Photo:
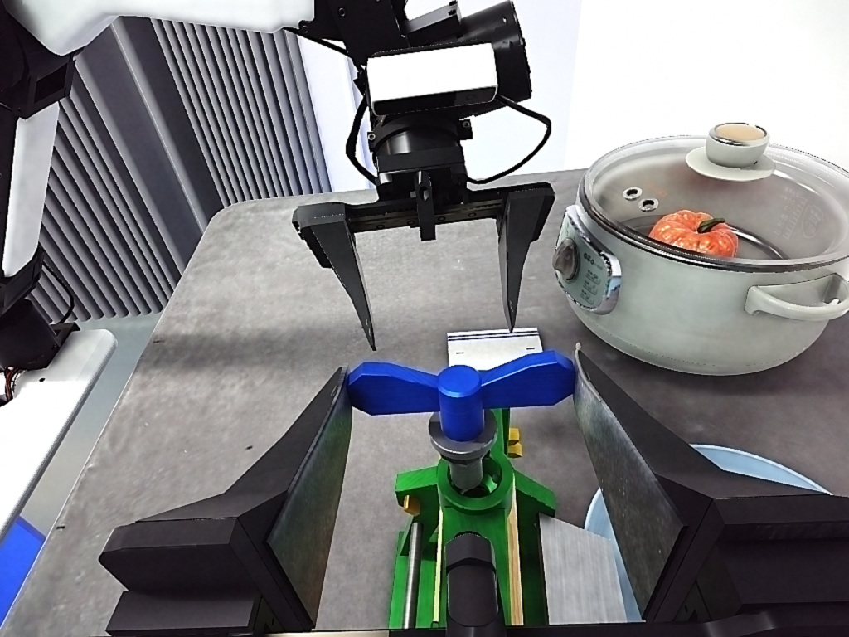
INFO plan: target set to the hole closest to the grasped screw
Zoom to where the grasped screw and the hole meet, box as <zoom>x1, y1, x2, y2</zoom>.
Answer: <zoom>380, 390, 560, 570</zoom>
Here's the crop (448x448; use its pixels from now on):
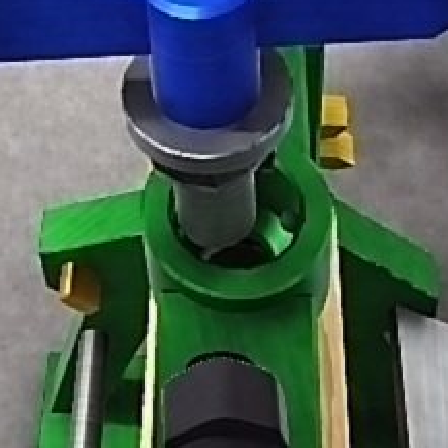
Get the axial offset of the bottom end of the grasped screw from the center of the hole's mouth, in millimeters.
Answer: 1
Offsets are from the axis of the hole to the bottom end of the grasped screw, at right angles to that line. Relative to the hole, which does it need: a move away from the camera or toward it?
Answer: away
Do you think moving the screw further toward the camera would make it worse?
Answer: Yes
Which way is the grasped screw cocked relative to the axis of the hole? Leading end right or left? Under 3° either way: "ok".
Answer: ok
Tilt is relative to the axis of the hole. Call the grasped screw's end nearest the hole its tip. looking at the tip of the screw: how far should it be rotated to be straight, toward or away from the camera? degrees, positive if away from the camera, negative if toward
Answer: +5°
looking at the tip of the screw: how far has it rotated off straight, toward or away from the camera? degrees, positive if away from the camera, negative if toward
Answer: -5°
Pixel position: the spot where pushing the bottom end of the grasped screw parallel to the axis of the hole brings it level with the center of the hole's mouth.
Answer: x=217, y=224
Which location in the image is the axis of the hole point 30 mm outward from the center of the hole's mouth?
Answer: x=232, y=90
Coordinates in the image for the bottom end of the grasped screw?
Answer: x=216, y=219
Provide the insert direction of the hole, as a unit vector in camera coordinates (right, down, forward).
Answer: [0.08, 0.74, 0.66]
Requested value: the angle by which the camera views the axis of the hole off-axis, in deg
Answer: 31
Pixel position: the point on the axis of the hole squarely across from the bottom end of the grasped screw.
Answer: x=235, y=201
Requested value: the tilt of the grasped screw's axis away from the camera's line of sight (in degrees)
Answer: 36
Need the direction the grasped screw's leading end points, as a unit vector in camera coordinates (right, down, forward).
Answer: [0.10, 0.80, 0.59]
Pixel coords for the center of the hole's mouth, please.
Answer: x=235, y=206
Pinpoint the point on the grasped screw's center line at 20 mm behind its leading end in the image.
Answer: x=210, y=135
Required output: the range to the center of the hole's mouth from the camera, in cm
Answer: 20.4 cm
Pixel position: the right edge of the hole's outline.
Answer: x=301, y=205
